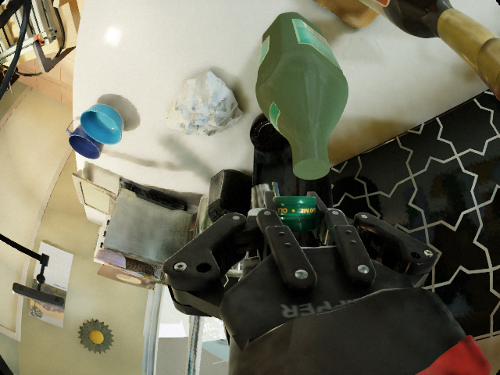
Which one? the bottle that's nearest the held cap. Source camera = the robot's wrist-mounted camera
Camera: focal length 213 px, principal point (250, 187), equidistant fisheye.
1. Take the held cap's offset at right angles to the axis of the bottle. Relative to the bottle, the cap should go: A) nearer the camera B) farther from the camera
A
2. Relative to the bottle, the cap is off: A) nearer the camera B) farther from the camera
B
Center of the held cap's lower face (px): (294, 196)
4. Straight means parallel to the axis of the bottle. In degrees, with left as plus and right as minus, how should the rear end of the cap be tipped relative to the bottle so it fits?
-3°
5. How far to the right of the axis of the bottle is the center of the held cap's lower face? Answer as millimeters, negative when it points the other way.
-12.5
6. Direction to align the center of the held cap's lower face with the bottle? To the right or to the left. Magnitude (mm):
Right, 12.5 mm
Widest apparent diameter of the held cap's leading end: 43 px
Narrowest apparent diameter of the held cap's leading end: 1 px
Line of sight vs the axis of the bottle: 56°
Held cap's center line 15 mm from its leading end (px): (294, 217)
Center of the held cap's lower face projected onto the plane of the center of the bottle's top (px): (294, 183)
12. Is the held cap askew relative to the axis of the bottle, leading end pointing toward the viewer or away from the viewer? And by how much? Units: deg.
Toward, 26°
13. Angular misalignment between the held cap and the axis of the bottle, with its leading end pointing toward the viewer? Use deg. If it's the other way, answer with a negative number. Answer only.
26
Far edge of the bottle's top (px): (311, 179)
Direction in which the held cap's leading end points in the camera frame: [0.02, -1.00, 0.05]
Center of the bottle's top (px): (311, 169)
